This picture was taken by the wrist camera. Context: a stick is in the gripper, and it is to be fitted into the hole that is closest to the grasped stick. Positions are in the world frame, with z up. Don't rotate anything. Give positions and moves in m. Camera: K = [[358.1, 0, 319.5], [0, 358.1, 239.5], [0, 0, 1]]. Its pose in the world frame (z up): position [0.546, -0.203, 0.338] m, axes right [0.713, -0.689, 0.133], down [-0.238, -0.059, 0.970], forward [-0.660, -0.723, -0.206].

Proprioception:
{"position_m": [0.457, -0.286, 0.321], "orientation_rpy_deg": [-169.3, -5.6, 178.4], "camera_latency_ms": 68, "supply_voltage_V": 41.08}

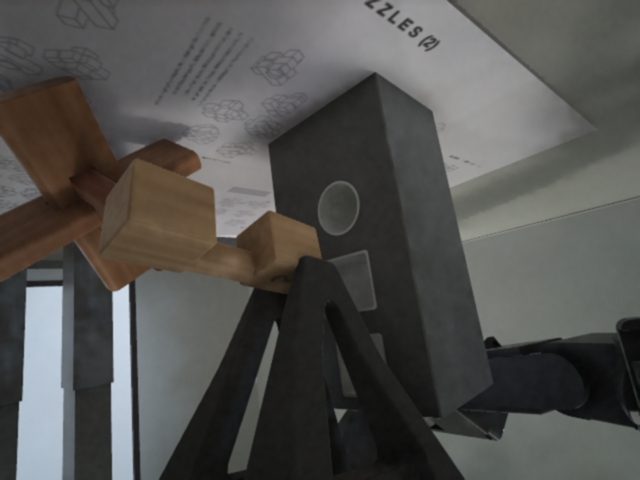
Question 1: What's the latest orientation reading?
[-169.3, -5.6, 178.4]
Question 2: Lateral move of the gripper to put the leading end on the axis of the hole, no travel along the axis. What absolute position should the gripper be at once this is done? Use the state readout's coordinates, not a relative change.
[0.455, -0.286, 0.329]
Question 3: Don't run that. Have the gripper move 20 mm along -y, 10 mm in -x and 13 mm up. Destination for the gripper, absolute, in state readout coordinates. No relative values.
[0.447, -0.306, 0.334]
